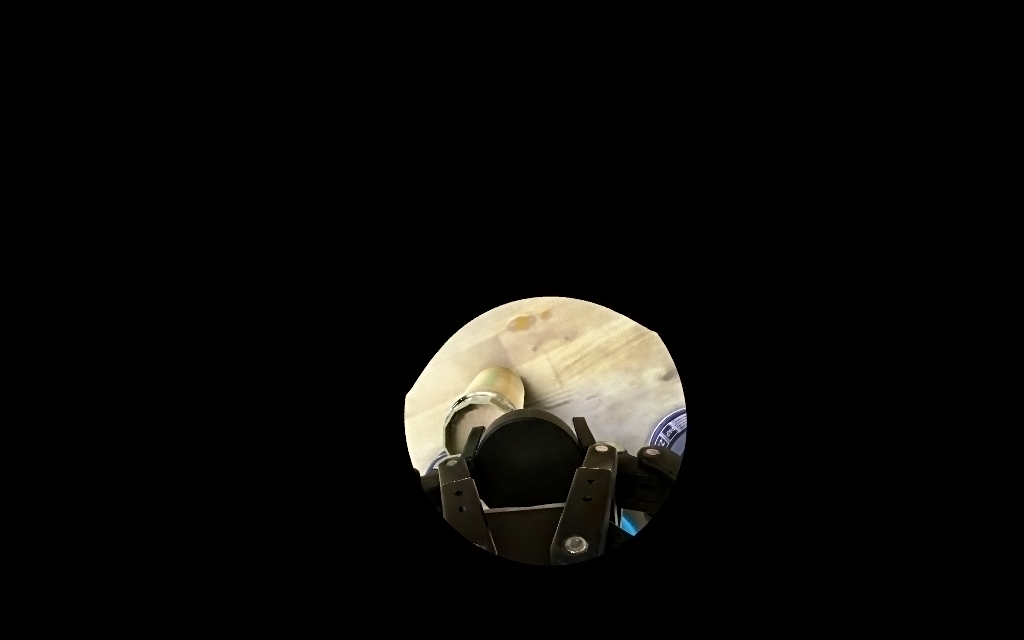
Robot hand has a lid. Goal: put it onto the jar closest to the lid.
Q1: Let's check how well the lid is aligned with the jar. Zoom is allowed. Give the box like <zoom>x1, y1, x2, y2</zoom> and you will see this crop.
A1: <zoom>430, 330, 700, 600</zoom>
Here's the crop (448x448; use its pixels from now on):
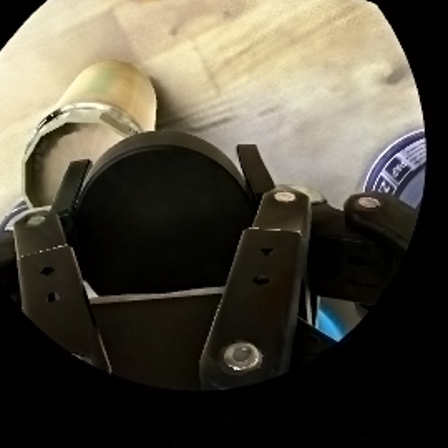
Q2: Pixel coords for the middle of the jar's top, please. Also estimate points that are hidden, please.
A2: [82, 179]
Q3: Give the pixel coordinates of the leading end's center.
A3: [164, 213]
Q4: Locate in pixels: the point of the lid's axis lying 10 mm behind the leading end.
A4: [164, 231]
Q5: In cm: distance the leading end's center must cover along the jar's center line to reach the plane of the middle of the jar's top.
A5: 2.66 cm
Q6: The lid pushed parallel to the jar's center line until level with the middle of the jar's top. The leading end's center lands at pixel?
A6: [165, 176]
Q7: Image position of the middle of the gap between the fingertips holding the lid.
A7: [164, 178]
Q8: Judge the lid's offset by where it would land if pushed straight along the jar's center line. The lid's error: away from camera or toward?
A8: Toward the camera.
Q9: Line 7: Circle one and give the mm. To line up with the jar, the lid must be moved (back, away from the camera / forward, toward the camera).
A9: Back, away from the camera, 8.0 mm
